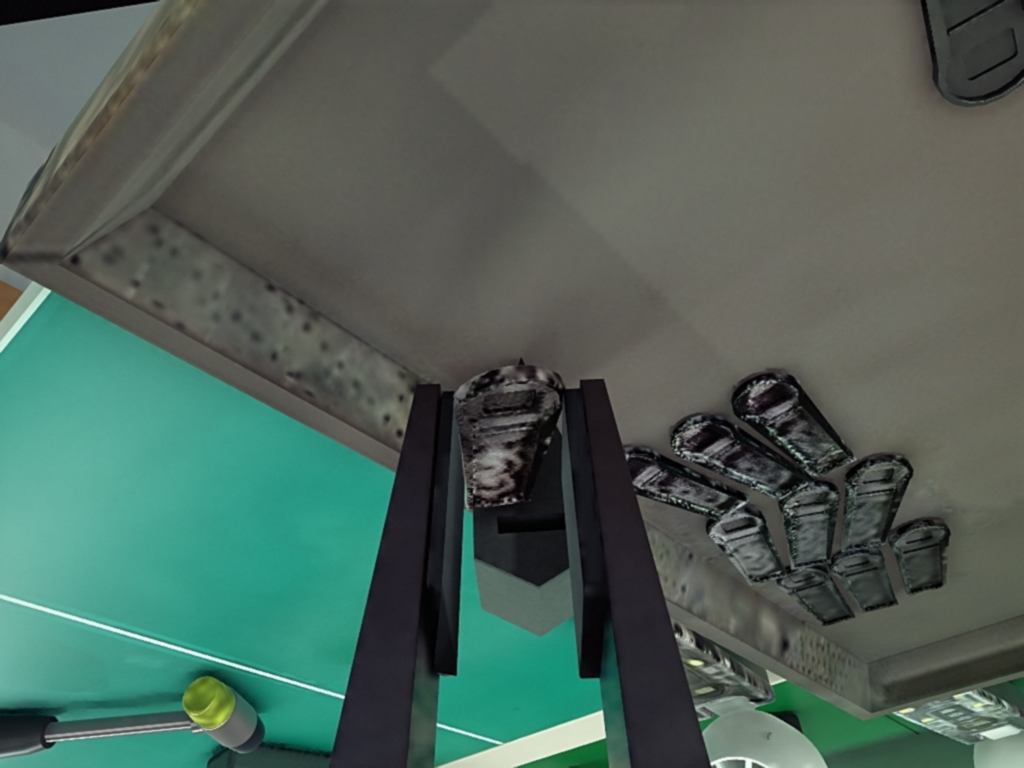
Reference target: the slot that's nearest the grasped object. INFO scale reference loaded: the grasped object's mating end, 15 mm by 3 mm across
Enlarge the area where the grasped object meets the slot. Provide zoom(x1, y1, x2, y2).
zoom(320, 250, 670, 600)
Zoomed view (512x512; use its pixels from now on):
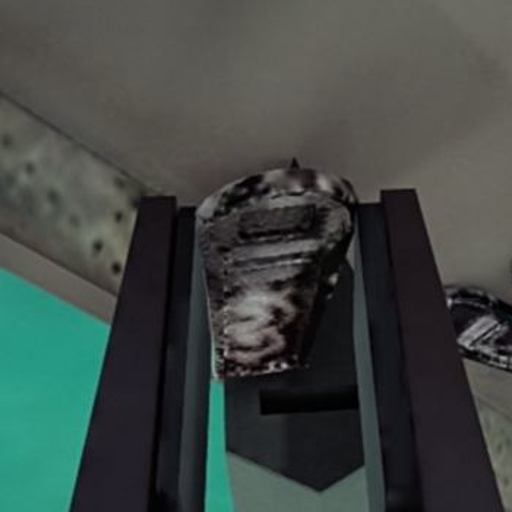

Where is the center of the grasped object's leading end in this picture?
(260, 365)

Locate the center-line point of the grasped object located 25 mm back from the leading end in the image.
(267, 297)

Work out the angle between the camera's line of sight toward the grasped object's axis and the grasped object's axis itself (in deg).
21

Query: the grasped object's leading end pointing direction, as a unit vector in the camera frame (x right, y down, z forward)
[-0.06, 0.50, 0.87]

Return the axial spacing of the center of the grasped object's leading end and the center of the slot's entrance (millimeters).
2.1

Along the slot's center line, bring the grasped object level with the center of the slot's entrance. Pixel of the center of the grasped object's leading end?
(260, 373)

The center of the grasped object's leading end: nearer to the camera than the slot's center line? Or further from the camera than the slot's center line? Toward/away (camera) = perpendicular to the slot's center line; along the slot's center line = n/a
further

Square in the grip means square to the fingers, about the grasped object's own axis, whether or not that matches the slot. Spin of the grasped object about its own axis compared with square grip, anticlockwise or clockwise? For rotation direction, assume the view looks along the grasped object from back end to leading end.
anticlockwise

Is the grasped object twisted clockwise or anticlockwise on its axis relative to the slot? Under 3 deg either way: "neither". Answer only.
anticlockwise

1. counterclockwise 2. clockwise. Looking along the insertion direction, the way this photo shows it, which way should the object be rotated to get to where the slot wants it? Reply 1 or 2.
2

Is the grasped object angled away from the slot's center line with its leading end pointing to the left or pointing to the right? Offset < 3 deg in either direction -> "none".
left

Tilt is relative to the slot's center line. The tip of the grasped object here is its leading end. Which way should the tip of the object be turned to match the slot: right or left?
Right

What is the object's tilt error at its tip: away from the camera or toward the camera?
The tip is off by 12° away from the camera.

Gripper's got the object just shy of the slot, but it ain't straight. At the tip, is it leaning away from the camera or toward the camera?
Away
